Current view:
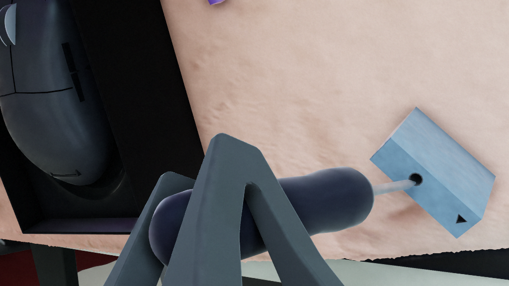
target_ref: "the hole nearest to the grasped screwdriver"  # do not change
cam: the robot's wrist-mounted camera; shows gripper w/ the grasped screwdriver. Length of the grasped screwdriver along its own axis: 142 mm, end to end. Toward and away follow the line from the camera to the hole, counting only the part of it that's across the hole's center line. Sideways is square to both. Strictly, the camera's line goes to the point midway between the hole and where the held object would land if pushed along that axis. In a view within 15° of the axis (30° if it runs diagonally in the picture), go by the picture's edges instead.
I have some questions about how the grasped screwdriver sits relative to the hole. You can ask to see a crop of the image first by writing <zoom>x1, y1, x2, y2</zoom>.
<zoom>360, 140, 460, 240</zoom>
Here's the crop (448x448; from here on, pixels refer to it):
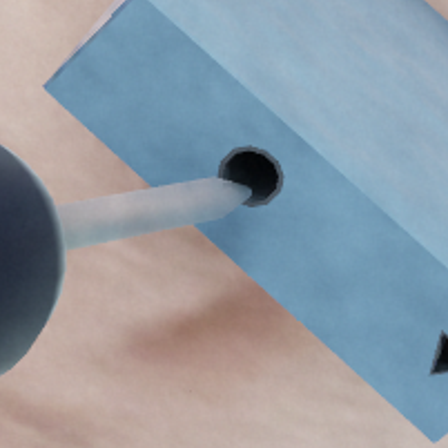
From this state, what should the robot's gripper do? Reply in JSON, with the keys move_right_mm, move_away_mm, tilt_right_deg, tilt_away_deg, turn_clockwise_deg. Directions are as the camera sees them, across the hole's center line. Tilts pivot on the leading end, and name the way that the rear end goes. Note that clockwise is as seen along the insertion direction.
{"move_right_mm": -0.4, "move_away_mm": 0.1, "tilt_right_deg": 17, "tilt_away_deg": 11, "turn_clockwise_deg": 0}
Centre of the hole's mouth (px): (250, 176)
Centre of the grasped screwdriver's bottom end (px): (246, 191)
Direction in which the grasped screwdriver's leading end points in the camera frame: [0.63, -0.03, 0.78]
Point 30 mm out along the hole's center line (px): (167, 313)
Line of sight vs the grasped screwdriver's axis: 23.6°
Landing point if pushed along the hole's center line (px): (254, 178)
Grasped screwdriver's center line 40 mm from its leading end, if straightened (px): (128, 386)
